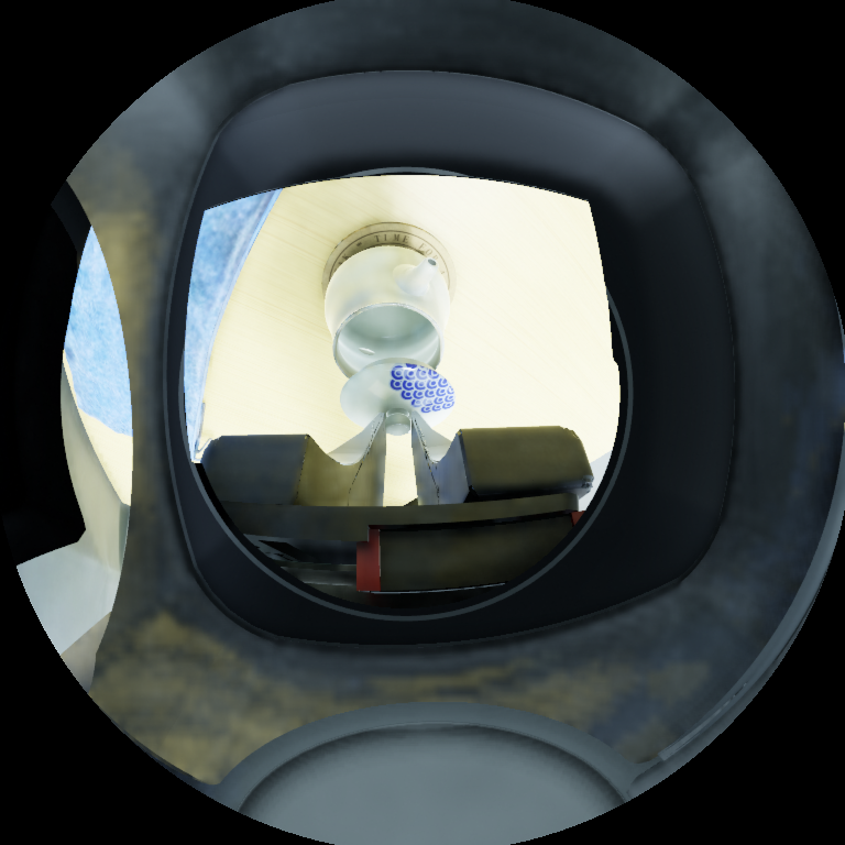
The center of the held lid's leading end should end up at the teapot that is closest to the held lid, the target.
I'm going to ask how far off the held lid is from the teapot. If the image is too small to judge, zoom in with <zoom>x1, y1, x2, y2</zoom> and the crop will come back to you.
<zoom>240, 250, 470, 480</zoom>
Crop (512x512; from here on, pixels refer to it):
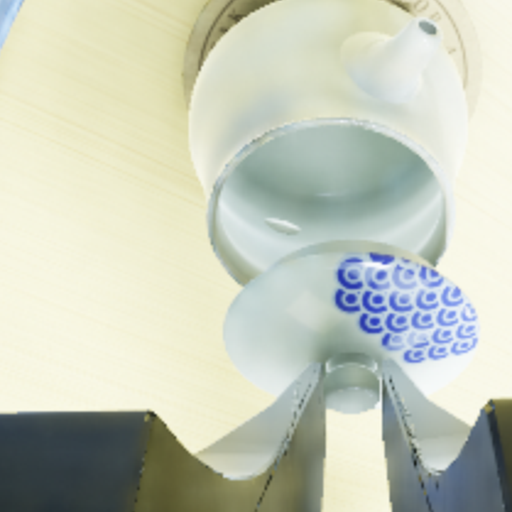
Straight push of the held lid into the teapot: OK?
No. Swing the held lid's back end 3° to the right and 5° nearer to the camera, pivoting on its leading end. Move the held lid 3.8 mm to the left and 18.1 mm nearer to the camera. Then guide it straight in.
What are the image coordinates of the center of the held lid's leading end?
(351, 308)
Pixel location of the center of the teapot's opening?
(331, 227)
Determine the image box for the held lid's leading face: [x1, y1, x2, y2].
[251, 236, 451, 365]
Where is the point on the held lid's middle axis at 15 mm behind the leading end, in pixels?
(351, 356)
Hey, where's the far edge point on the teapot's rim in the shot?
(337, 310)
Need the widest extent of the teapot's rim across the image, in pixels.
233
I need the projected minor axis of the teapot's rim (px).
183
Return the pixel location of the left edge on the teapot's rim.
(215, 236)
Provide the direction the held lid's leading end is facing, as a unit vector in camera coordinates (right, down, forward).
[-0.05, -0.84, 0.54]
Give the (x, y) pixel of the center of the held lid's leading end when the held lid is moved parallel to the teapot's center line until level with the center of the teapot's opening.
(349, 280)
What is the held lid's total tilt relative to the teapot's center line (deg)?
6
